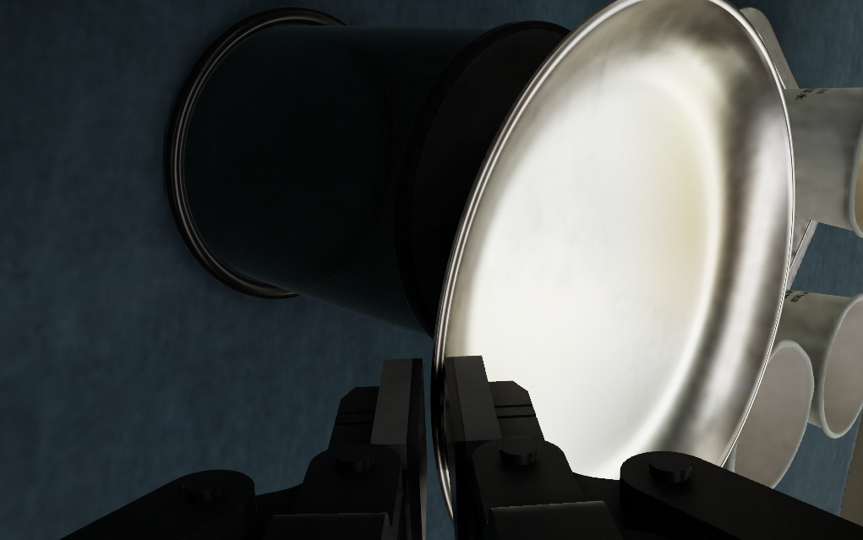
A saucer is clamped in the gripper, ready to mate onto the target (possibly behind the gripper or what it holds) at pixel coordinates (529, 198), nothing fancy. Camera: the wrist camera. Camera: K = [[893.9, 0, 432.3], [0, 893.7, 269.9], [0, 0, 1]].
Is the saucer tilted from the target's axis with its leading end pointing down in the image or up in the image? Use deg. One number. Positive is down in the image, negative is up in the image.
0
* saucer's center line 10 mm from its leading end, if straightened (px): (642, 304)

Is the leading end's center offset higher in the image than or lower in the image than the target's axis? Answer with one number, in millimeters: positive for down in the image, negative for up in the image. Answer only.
18.2

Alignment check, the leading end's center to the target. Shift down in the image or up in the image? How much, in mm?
18.2 mm up
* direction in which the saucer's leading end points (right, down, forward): [-0.70, -0.21, 0.68]
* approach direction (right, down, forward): [-0.71, -0.21, 0.67]
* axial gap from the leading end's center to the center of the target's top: 22.5 mm

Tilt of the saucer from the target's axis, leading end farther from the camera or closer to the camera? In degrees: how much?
1 deg farther

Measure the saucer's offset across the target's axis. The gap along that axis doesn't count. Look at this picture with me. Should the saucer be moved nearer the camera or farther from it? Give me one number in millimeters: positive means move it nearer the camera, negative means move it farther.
+8.0 mm

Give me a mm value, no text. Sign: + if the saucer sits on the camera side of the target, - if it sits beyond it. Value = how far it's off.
-8.0
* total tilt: 1 deg
